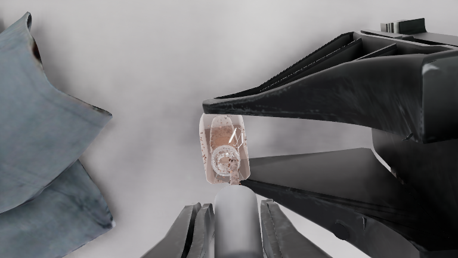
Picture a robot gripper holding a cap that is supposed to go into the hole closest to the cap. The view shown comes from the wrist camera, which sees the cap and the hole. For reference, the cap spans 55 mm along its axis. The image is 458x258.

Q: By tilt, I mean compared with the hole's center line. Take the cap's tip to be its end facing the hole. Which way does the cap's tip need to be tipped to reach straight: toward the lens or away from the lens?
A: Away from the lens, by 17°.
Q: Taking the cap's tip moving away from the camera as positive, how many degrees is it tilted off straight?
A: -17°
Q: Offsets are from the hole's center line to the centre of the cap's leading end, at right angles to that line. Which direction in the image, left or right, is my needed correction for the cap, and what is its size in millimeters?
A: Left, 3 mm
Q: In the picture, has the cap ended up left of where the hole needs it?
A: No
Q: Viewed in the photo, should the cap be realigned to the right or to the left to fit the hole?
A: Left
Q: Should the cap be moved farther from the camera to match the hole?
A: Yes
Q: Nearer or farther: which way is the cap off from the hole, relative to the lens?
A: Nearer
